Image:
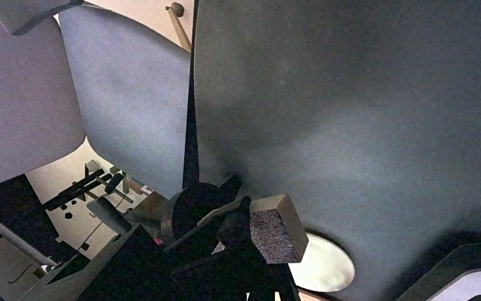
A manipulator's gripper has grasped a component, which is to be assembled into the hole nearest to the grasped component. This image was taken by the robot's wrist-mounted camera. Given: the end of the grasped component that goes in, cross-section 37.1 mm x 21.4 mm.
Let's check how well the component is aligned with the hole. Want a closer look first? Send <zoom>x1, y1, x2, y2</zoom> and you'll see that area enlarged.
<zoom>100, 111, 290, 301</zoom>
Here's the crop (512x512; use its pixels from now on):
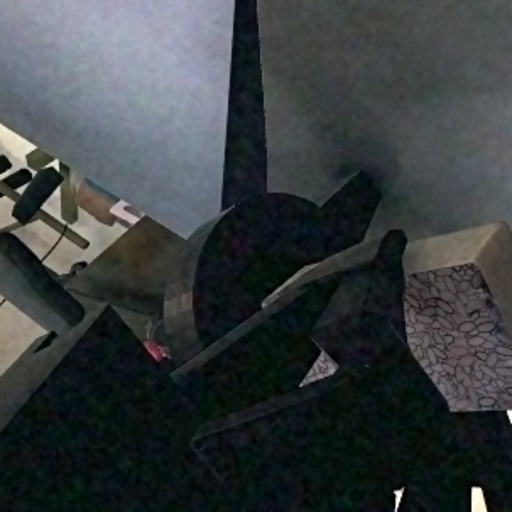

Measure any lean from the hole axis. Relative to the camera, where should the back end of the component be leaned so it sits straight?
Toward the camera

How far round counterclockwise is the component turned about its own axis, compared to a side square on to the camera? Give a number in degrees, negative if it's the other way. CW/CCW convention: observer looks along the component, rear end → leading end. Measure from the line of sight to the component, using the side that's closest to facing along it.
+29

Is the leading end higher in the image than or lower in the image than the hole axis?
Lower

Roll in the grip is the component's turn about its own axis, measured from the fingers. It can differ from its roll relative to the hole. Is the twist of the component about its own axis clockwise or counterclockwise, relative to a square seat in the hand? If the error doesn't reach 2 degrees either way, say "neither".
Clockwise

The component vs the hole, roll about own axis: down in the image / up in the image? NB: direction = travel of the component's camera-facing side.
Up

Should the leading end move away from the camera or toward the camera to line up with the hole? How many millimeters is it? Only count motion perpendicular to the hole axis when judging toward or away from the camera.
Away, 5 mm

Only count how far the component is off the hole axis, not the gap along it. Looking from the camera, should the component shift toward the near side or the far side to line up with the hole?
Far side

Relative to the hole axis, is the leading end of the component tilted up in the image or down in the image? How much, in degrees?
Up, 4 degrees

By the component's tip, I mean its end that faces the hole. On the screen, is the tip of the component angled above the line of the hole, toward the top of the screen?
Yes

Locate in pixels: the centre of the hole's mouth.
[293, 296]

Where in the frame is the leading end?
[307, 337]

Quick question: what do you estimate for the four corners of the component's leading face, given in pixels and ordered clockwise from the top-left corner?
[258, 302], [302, 265], [350, 368], [311, 415]

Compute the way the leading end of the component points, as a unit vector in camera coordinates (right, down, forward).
[-0.77, 0.31, 0.56]

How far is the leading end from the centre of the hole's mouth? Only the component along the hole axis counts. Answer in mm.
8 mm

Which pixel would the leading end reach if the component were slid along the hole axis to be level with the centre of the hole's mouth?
[290, 341]

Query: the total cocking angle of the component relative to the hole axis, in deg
7 degrees
